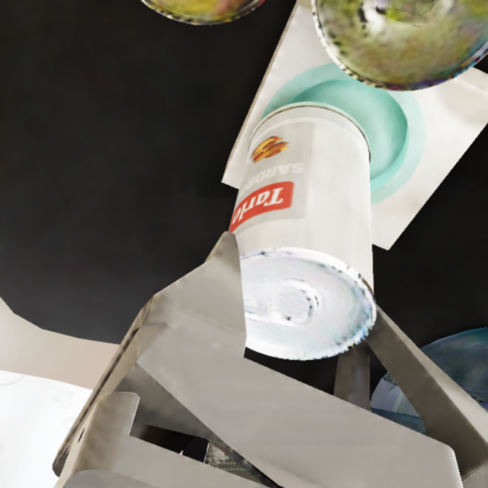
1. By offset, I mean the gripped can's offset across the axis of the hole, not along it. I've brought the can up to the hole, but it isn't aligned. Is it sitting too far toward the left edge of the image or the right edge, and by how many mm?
The left edge, 13.4 mm
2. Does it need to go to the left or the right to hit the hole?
right
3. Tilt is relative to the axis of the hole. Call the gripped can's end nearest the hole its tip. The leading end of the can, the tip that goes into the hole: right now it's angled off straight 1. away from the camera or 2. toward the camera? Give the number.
2
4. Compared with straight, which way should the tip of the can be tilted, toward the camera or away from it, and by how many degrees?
Away from the camera, 5°
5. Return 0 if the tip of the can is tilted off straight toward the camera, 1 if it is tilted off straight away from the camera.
0
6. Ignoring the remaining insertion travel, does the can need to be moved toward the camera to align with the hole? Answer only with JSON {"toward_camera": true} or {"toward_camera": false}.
{"toward_camera": true}
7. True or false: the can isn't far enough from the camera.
False
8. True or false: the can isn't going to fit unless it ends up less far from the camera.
True
